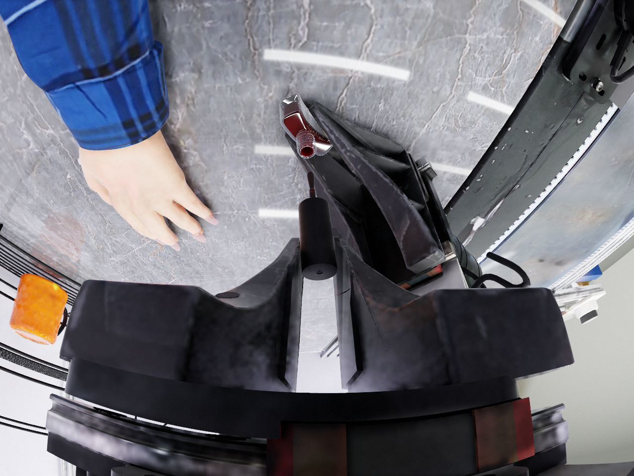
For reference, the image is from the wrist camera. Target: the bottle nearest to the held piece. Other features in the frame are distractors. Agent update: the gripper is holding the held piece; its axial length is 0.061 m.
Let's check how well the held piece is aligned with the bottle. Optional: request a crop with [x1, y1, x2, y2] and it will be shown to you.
[230, 130, 330, 230]
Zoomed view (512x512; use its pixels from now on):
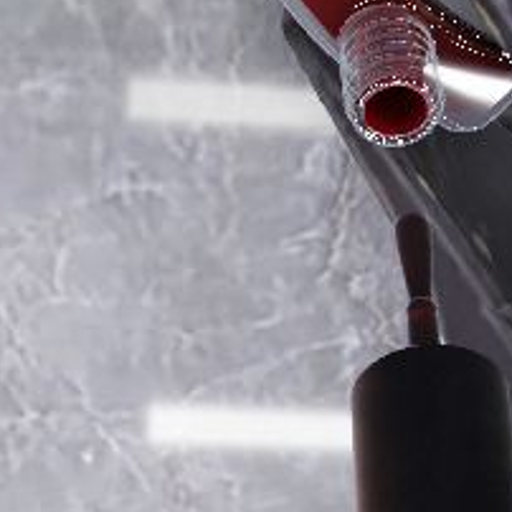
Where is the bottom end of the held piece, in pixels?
(411, 220)
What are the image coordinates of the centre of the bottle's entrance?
(395, 111)
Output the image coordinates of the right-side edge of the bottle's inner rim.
(427, 108)
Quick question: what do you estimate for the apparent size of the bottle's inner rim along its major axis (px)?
63 px
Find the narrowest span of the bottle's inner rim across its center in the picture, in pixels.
48 px
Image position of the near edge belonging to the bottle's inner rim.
(393, 87)
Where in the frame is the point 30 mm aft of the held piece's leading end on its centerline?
(431, 438)
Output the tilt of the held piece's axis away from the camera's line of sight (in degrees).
42°
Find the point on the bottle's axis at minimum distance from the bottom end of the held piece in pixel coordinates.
(409, 244)
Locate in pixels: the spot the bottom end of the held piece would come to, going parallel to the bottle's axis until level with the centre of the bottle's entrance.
(397, 88)
